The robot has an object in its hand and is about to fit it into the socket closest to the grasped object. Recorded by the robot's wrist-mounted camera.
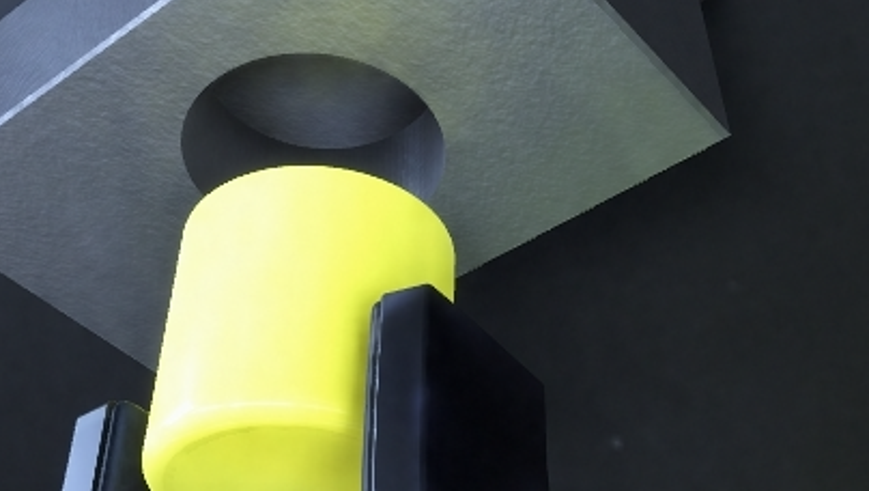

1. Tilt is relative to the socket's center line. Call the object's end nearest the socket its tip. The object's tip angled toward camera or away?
toward

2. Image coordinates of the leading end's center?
[318, 254]

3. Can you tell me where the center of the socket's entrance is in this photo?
[313, 154]

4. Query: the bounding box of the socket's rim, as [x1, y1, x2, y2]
[180, 53, 445, 242]

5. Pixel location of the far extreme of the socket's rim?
[305, 242]

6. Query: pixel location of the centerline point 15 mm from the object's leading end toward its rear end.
[307, 368]

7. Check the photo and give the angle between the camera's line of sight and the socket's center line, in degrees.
45

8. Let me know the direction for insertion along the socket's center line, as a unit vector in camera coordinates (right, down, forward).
[0.03, -0.67, 0.74]

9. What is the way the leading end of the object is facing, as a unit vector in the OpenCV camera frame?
[0.05, -0.72, 0.69]

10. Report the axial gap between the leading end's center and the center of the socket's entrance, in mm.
16.1

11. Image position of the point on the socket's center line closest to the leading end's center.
[303, 253]

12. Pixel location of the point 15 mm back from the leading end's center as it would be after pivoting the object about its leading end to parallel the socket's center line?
[309, 362]

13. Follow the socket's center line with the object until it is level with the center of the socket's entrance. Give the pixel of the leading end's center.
[327, 155]
